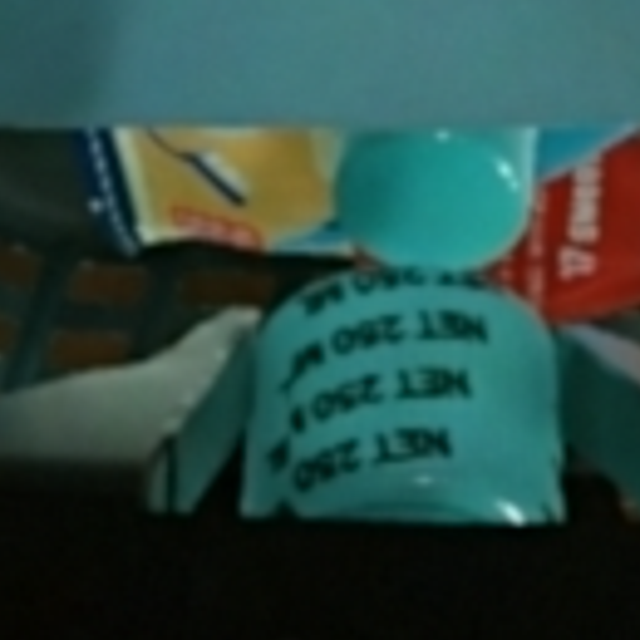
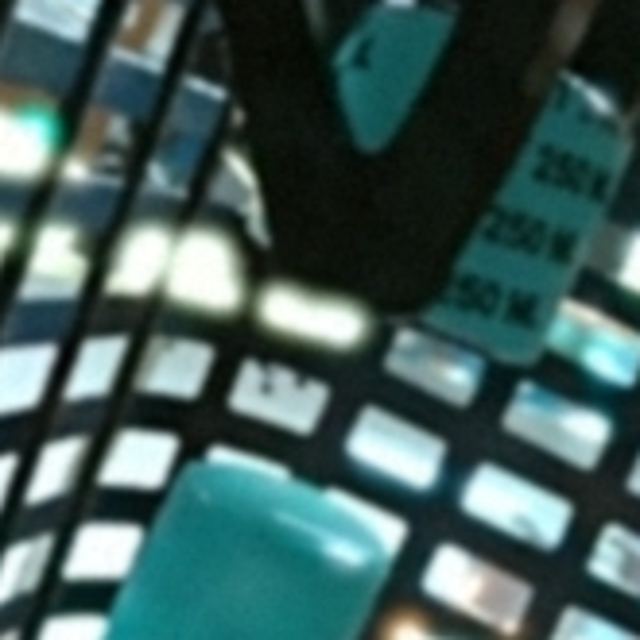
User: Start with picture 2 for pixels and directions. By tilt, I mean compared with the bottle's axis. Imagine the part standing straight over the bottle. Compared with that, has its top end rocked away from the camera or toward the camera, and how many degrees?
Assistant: Away from the camera, 5 degrees.
